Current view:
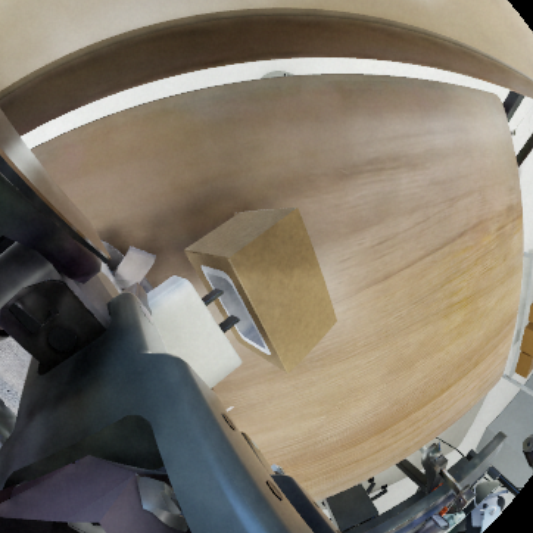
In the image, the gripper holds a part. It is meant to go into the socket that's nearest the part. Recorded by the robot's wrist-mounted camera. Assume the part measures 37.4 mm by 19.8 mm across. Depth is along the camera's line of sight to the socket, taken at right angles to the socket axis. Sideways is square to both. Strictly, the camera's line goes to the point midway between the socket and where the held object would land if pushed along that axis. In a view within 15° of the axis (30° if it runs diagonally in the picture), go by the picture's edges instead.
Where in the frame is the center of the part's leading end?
(228, 304)

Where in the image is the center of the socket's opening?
(236, 311)

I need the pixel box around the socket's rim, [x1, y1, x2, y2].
[204, 271, 267, 350]

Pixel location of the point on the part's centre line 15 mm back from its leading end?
(195, 329)

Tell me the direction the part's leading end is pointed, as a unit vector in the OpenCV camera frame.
[0.77, -0.54, 0.34]

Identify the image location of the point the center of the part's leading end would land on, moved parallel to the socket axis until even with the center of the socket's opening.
(238, 296)

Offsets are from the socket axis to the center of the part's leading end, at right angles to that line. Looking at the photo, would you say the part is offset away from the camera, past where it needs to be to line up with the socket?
No

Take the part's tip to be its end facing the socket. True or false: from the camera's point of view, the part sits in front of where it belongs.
True

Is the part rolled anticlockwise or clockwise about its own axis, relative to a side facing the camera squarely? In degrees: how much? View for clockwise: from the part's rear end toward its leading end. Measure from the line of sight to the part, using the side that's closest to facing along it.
25 degrees clockwise
